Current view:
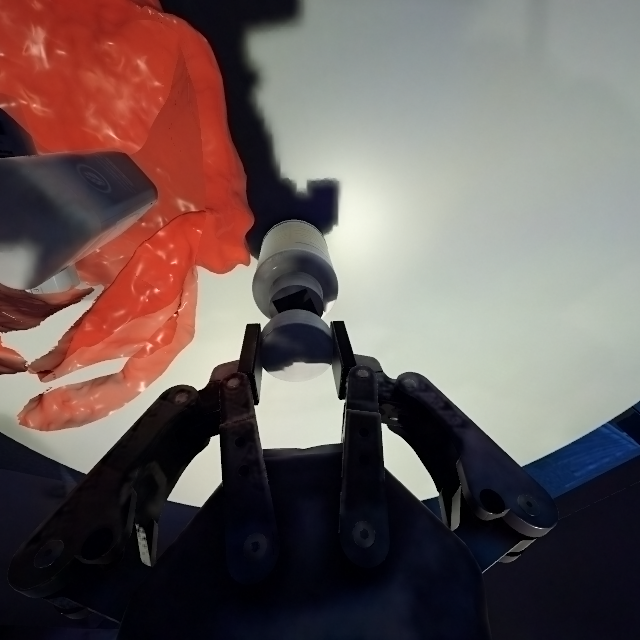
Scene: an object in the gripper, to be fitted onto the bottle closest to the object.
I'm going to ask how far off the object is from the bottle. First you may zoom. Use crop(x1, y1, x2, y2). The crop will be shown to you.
crop(210, 240, 340, 370)
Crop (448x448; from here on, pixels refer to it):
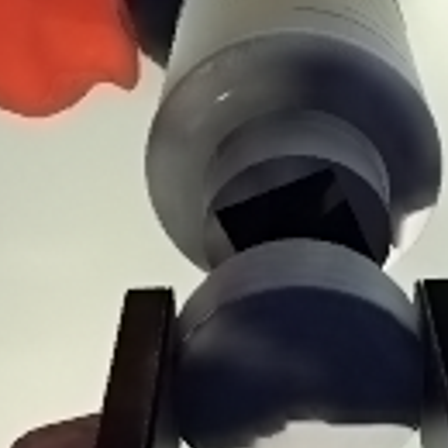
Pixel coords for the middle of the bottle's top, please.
[297, 239]
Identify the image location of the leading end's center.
[298, 334]
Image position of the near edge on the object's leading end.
[295, 238]
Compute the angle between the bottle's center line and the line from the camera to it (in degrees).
32°
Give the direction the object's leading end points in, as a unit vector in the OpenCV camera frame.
[-0.09, -0.55, 0.83]
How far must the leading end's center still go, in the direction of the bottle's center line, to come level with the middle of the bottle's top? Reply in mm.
13.2 mm
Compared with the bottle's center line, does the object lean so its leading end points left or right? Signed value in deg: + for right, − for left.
0
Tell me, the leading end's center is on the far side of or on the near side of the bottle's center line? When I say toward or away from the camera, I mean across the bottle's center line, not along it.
Far side
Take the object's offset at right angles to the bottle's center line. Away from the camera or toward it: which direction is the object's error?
Away from the camera.
